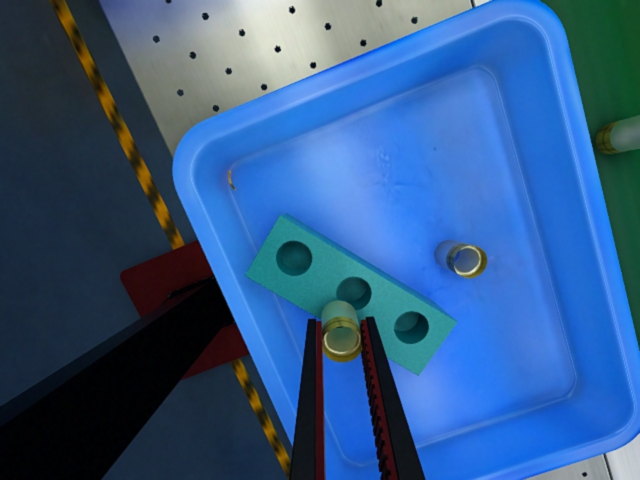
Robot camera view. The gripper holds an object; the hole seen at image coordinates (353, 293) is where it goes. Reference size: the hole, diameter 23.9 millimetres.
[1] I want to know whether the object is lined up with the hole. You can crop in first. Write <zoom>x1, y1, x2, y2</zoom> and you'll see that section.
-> <zoom>260, 220, 380, 340</zoom>
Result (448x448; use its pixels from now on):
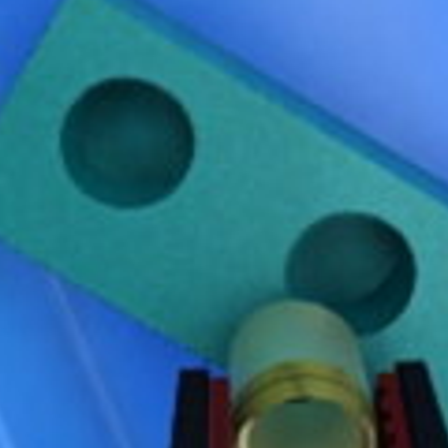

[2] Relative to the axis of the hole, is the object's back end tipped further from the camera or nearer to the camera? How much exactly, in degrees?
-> Further, 5.9°

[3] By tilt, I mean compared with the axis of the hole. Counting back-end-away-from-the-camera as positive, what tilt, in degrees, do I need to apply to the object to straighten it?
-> -5.9 degrees

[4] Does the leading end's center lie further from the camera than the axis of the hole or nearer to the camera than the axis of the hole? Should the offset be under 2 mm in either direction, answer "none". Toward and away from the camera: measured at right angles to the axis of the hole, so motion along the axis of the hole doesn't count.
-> Further

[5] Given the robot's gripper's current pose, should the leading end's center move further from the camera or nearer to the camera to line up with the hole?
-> Nearer

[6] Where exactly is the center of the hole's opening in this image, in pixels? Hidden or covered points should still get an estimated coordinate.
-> (350, 275)

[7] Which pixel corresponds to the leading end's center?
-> (294, 358)

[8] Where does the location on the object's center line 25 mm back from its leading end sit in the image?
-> (304, 445)

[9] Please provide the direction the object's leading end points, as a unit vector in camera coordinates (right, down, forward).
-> [0.01, -0.24, 0.97]

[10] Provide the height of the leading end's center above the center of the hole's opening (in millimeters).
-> 2.6 mm

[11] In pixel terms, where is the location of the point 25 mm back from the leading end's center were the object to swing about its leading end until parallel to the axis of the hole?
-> (306, 428)

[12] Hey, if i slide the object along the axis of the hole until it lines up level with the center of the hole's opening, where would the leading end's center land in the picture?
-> (293, 351)

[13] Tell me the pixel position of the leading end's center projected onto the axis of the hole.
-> (352, 280)
